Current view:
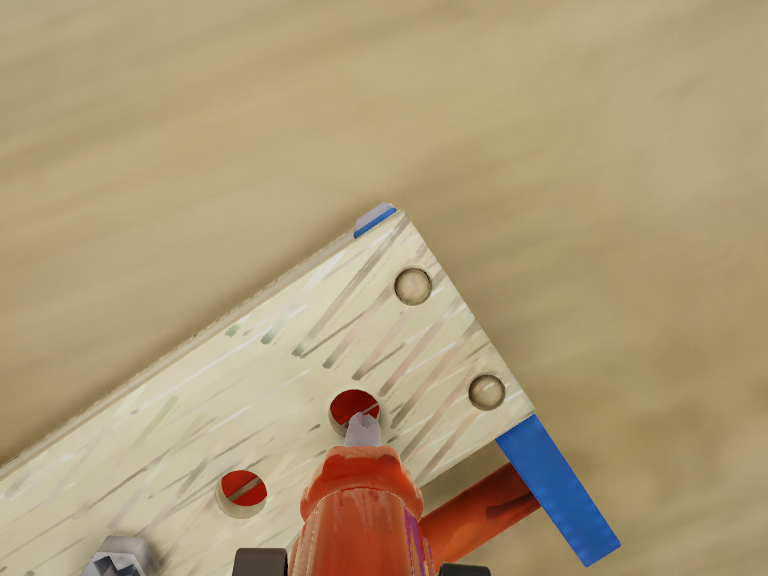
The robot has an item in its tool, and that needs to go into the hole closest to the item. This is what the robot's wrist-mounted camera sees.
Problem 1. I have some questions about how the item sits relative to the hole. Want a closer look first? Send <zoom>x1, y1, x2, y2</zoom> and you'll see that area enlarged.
<zoom>300, 360, 440, 500</zoom>
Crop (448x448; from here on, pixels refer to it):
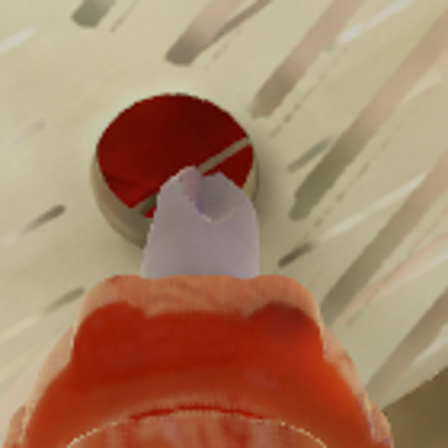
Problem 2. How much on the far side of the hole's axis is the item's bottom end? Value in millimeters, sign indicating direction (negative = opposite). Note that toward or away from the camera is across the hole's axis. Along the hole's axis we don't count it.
1.5
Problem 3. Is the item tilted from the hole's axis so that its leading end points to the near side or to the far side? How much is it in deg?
0 degrees
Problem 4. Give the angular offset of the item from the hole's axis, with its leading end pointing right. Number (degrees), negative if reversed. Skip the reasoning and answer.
0
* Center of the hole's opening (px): x=174, y=174
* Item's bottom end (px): x=199, y=191
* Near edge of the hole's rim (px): x=175, y=94
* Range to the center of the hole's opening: 22.4 cm
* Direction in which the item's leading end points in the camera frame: [-0.03, -0.13, 0.99]
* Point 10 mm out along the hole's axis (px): x=173, y=208
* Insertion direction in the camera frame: [-0.03, -0.13, 0.99]
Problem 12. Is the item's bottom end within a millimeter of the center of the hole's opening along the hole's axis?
Yes
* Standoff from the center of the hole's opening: 0.1 mm
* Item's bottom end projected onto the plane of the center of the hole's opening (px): x=199, y=191
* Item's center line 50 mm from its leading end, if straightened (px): x=200, y=404
